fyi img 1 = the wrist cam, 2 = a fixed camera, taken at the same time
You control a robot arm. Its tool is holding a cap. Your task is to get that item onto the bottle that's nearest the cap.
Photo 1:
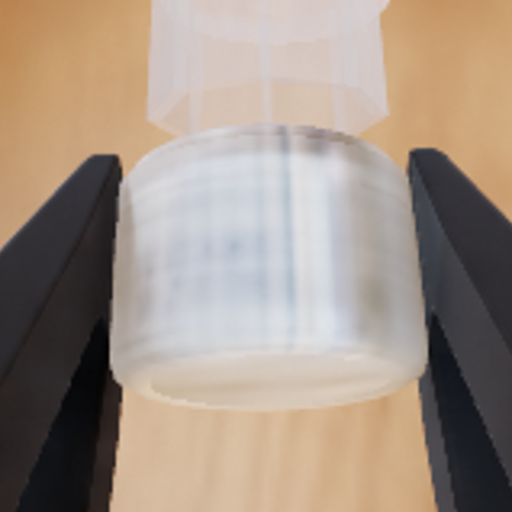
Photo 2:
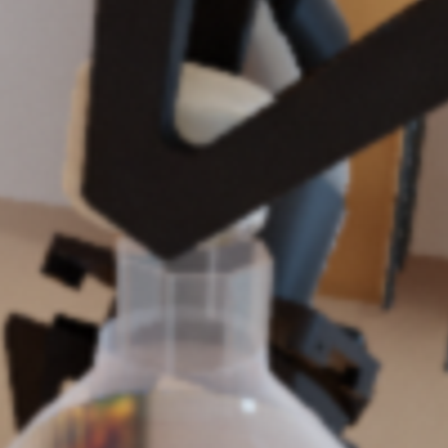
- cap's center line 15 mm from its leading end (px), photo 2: (179, 112)
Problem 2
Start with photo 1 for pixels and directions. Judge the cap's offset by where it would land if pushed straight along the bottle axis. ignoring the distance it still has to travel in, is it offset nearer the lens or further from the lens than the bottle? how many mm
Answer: further from the lens, 4.8 mm
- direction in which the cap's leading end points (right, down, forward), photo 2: [-0.22, 0.85, 0.48]
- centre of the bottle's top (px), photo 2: (193, 250)
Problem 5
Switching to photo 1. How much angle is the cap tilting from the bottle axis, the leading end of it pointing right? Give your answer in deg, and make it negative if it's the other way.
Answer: -1
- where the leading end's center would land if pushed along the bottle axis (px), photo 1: (262, 132)
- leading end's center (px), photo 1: (263, 177)
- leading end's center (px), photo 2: (163, 213)
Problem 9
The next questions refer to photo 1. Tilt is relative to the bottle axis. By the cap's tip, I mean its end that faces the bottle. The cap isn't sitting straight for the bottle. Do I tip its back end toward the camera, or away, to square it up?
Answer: Away
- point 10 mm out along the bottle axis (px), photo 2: (195, 183)
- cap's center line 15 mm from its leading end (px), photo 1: (268, 332)
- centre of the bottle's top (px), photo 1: (266, 118)
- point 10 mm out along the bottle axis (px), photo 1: (268, 220)
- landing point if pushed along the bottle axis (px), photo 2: (163, 244)
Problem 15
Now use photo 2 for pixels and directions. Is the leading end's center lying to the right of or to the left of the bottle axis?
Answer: left
